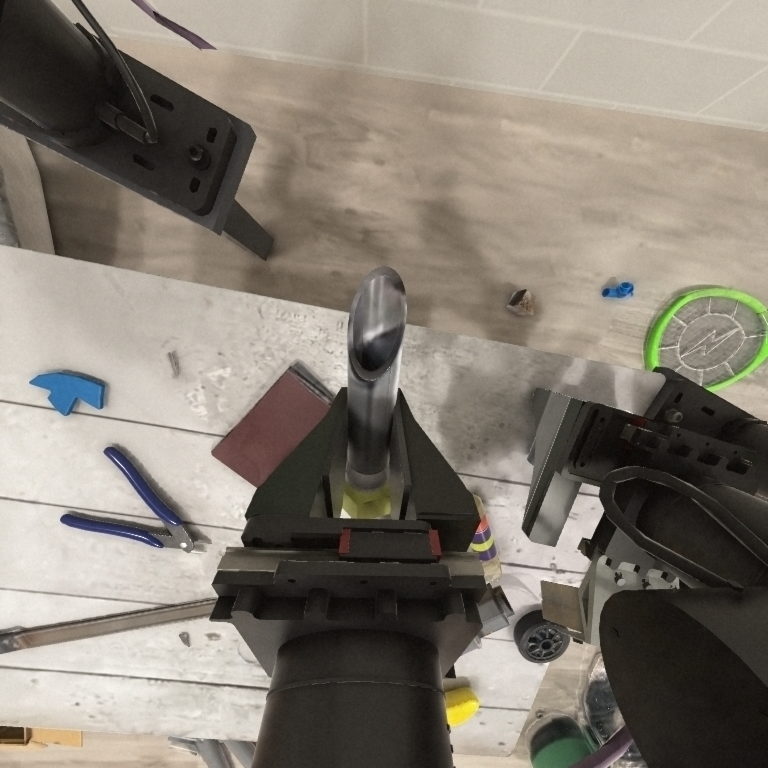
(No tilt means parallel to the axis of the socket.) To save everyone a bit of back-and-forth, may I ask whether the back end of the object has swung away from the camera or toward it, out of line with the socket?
Away

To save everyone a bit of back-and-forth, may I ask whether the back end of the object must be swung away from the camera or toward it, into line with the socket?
Toward

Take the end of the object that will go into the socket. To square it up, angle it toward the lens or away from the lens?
Away from the lens
